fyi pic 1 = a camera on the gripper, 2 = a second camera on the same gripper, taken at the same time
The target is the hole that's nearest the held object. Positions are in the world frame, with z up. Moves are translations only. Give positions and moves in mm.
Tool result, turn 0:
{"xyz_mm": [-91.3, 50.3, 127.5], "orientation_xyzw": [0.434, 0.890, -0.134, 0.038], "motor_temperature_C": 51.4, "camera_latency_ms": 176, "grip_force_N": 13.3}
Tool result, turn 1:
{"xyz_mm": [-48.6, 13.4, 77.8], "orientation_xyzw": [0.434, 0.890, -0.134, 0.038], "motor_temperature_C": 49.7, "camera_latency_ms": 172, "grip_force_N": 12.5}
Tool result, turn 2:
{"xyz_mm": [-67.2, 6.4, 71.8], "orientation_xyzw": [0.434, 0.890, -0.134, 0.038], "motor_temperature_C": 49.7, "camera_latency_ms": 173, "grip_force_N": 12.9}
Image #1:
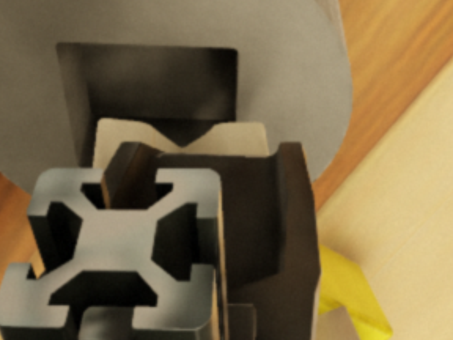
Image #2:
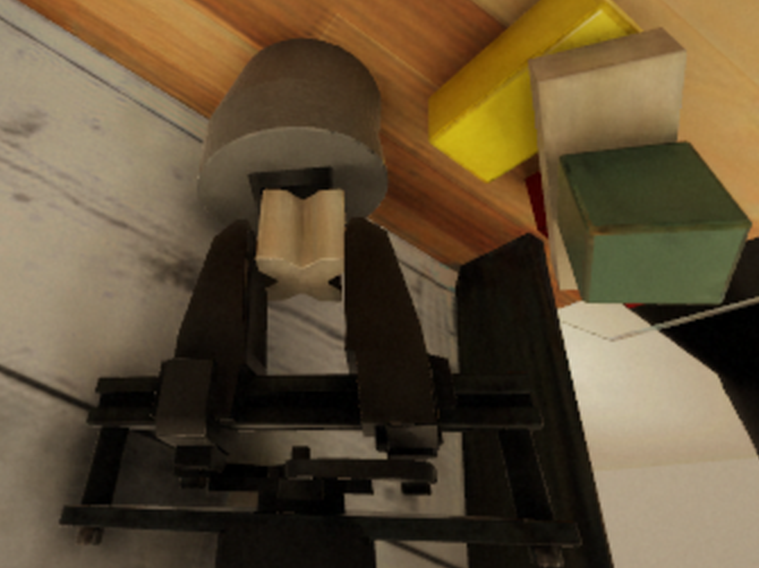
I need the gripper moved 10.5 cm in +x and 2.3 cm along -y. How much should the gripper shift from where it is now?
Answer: [105.0, -23.0, 0.0]

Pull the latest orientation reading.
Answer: [0.434, 0.890, -0.134, 0.038]
